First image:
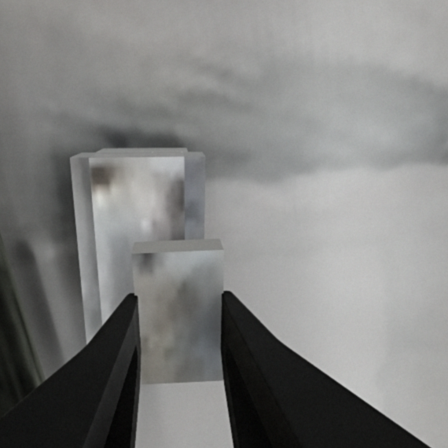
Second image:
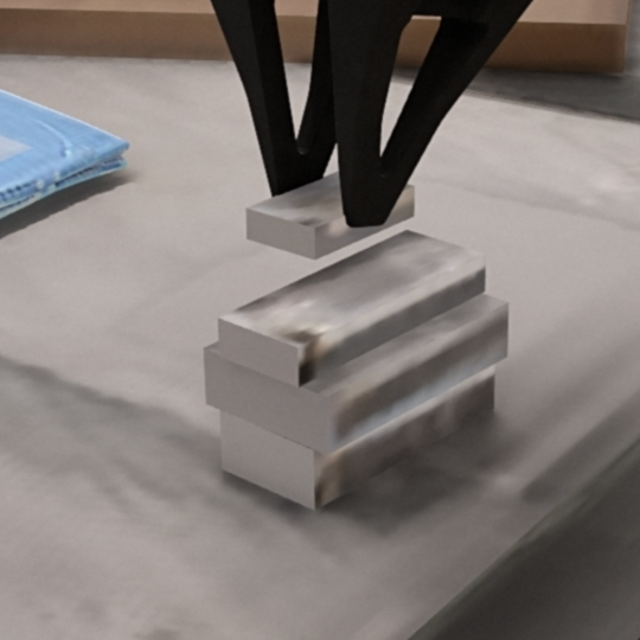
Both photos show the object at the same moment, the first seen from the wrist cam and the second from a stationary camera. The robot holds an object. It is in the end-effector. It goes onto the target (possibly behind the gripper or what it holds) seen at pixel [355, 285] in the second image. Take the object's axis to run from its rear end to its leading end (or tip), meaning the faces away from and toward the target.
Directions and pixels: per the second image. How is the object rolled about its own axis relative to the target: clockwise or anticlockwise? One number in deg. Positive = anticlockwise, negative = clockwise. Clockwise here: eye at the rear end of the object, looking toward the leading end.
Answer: 1.3
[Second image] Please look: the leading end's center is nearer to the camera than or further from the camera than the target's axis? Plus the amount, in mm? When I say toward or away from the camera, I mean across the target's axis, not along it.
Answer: 11 mm further
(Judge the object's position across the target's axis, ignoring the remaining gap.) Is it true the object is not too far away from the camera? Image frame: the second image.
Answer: No
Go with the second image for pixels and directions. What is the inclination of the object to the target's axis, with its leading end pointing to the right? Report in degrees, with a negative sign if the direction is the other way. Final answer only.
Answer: -0.5
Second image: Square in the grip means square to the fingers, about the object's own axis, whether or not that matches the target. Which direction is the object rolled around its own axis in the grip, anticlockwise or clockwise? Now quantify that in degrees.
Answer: 0.8 degrees anticlockwise
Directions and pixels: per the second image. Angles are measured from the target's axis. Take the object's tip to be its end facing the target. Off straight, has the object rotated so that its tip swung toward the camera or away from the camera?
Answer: Toward the camera
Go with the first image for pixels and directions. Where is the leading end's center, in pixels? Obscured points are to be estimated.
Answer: (179, 305)
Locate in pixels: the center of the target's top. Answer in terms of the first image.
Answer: (141, 277)
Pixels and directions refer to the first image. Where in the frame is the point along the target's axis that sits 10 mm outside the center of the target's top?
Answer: (139, 290)
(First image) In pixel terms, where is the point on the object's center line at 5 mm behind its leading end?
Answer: (179, 313)
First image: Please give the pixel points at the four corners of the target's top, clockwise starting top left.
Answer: (87, 157), (185, 156), (186, 376), (105, 378)
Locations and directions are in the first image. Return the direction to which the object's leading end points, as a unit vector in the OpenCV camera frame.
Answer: [-0.03, -0.33, 0.94]
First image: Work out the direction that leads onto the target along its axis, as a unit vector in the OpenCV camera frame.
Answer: [-0.02, -0.31, 0.95]
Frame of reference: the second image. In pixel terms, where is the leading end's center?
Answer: (331, 227)
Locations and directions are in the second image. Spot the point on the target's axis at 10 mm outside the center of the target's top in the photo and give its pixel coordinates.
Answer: (355, 251)
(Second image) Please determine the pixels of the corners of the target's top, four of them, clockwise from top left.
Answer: (216, 317), (406, 229), (487, 254), (297, 348)
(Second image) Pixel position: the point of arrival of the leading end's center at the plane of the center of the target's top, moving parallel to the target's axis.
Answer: (332, 268)
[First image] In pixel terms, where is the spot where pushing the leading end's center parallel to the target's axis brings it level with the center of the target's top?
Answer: (179, 288)
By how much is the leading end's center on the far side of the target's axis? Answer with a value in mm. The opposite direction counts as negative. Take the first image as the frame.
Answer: 3
